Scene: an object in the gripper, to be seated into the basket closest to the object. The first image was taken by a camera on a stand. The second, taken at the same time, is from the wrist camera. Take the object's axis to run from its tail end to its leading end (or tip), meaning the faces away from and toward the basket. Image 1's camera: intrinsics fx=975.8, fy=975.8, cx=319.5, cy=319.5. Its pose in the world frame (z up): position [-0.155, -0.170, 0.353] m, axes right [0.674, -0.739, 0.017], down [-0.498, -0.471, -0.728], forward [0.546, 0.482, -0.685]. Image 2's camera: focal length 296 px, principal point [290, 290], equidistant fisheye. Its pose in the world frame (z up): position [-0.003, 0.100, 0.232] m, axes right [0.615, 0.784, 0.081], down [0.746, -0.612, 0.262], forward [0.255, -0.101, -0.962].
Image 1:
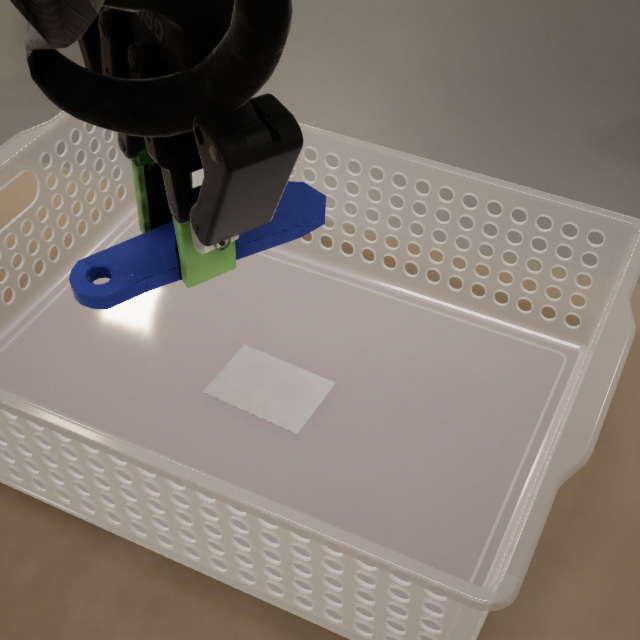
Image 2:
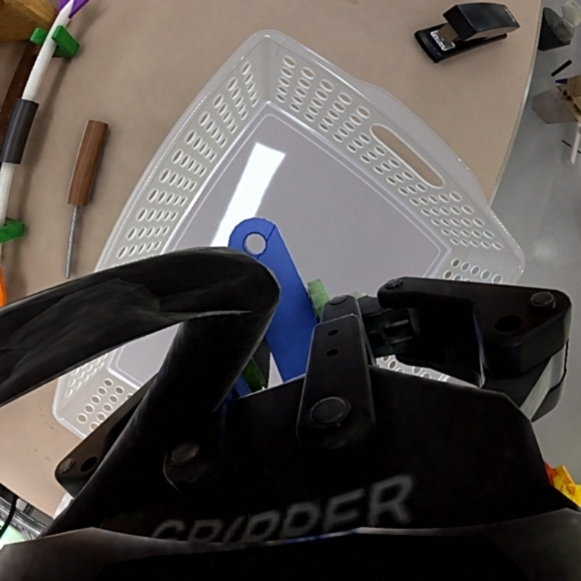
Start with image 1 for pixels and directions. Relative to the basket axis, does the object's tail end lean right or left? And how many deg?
Left, 1°

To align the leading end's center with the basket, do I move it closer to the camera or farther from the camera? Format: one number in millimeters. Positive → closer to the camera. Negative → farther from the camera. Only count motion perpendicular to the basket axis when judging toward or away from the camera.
+7.8

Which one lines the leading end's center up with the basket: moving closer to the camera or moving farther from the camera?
Closer

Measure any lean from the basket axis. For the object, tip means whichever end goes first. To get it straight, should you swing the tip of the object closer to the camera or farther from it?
closer

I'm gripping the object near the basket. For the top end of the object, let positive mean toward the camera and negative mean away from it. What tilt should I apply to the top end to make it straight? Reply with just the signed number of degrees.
-5
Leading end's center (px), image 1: [204, 250]
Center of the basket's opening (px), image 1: [255, 266]
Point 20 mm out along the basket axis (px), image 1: [254, 227]
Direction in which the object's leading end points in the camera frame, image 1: [-0.01, 0.67, 0.74]
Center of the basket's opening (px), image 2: [271, 360]
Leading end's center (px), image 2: [289, 328]
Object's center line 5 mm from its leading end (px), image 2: [289, 332]
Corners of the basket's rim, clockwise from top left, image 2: [264, 35], [521, 263], [282, 524], [56, 416]
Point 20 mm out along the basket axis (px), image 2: [272, 380]
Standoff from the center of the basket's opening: 3.6 mm
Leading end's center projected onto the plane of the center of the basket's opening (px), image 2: [288, 325]
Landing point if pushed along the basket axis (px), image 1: [205, 257]
